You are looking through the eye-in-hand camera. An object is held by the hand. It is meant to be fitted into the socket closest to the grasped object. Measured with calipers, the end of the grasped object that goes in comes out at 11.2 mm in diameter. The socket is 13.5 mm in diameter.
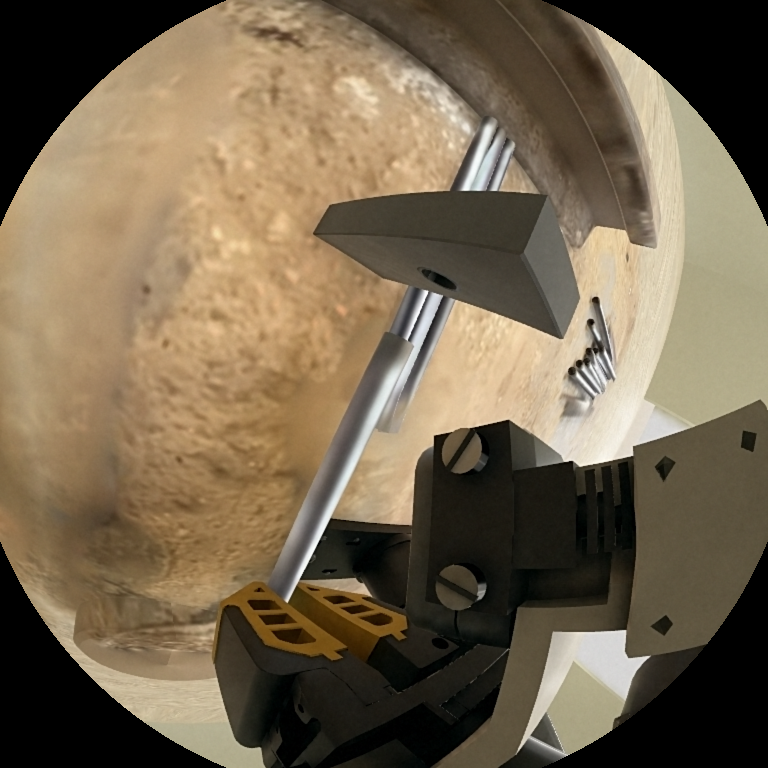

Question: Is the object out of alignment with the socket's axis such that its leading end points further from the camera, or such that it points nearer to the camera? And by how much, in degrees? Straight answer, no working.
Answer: 10° further

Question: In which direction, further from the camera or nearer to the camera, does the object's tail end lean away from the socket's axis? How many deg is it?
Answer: 10° nearer

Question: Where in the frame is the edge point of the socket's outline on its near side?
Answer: [441, 275]

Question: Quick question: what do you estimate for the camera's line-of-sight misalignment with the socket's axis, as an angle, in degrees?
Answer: 76

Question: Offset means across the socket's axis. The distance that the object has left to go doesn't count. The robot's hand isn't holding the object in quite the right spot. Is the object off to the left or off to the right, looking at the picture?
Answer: It's off to the left.

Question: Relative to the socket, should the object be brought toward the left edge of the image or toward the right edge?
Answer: It should be brought toward the right edge.

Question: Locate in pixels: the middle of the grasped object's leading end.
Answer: [399, 339]

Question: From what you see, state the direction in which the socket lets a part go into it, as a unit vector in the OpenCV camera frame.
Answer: [0.46, -0.87, -0.16]

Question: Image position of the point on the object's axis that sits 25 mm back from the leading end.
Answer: [366, 406]

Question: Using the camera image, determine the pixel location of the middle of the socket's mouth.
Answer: [439, 279]

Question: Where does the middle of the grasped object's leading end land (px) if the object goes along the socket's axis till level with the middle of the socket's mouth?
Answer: [432, 275]

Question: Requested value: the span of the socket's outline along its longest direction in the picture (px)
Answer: 40

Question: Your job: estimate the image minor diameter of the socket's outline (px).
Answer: 10

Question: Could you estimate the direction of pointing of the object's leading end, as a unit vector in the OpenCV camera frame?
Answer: [0.44, -0.90, 0.02]

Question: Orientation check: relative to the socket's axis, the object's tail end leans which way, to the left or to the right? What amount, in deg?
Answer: 2° right

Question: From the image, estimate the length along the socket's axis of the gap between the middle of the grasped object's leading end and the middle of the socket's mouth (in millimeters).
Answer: 25
